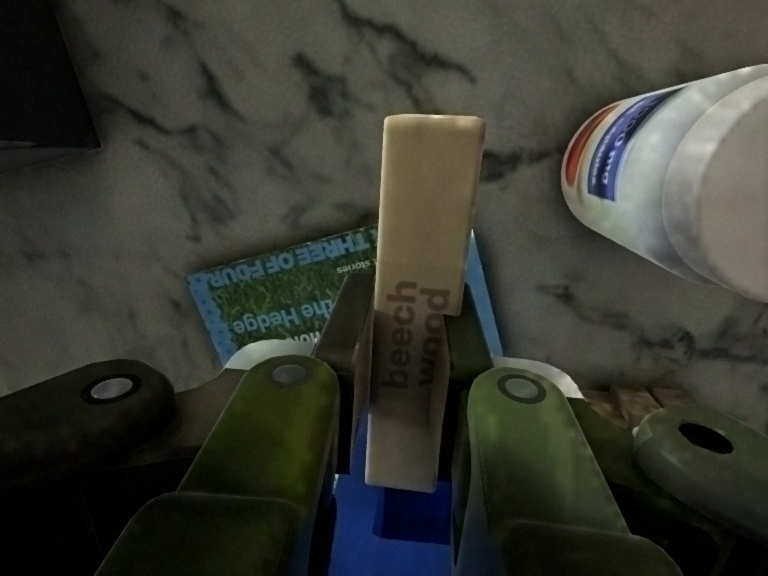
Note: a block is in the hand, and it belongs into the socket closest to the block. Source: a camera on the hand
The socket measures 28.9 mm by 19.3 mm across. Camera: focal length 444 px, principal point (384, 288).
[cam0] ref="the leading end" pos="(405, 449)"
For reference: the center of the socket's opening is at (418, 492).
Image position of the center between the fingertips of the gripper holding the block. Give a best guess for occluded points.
(404, 319)

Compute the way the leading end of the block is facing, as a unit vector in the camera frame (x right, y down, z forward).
[-0.03, 0.92, 0.38]

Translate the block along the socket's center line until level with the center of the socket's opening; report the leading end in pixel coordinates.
(403, 491)

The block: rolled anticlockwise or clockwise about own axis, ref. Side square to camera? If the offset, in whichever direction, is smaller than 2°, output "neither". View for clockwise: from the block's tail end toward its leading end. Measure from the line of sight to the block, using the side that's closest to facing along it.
clockwise

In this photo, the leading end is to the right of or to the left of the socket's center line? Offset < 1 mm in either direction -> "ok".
left

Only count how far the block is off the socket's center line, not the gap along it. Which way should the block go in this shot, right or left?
It should go right.

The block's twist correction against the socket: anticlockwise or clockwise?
The twist correction is anticlockwise.

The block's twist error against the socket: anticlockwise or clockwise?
The twist error is clockwise.

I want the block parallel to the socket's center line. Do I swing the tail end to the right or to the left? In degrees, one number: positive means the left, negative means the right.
+0.8

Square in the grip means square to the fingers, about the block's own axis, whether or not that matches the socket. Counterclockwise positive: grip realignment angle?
+4.6°

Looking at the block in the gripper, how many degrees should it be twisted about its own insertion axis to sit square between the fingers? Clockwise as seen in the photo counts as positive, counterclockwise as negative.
-4.6°

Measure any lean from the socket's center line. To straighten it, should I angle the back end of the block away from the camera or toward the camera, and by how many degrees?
Away from the camera, 4.6 degrees

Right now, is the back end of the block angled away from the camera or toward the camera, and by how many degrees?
Toward the camera, 4.6 degrees

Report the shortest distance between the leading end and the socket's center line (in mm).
3.7
